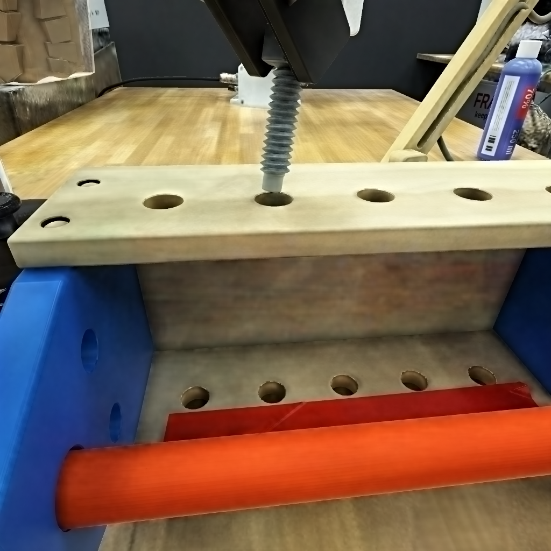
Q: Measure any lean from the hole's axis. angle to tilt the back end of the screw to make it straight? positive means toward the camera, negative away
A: +11°

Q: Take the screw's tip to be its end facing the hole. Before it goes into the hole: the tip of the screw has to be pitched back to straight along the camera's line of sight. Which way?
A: Away from the lens

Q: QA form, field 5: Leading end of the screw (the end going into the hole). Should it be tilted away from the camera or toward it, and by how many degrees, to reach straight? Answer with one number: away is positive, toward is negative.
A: 11°

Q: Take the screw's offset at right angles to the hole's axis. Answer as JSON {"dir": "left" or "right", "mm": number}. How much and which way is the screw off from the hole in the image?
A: {"dir": "left", "mm": 0.9}

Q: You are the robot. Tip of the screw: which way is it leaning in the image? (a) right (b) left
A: b

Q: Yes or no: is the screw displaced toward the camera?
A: Yes

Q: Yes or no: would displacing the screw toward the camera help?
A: No

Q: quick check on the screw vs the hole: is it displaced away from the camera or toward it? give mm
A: toward the camera, 1.5 mm
